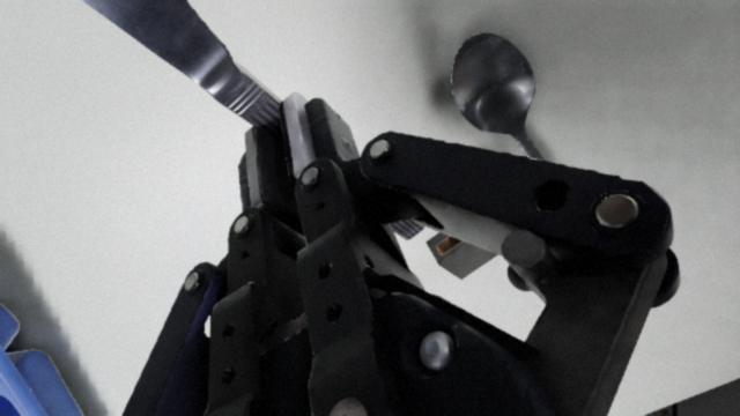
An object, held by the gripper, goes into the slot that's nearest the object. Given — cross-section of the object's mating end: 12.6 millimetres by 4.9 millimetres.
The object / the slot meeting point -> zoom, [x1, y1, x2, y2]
[370, 170, 490, 290]
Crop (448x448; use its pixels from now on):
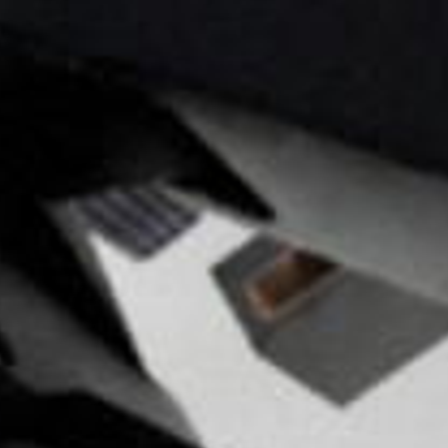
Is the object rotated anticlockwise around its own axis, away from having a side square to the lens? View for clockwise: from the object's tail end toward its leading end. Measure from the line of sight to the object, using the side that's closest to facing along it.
no
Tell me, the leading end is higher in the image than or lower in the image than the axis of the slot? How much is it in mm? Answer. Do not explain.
lower, 3.5 mm
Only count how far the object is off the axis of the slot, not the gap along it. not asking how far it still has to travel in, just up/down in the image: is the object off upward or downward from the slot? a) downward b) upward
a
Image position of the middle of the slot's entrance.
(298, 271)
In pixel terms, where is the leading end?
(167, 229)
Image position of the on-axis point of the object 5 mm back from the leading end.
(150, 215)
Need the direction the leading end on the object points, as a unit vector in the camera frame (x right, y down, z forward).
[0.53, 0.40, 0.75]
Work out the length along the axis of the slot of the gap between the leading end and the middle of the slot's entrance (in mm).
31.8 mm
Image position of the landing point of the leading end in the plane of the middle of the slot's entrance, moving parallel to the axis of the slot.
(265, 301)
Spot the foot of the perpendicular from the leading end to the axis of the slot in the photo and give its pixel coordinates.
(203, 196)
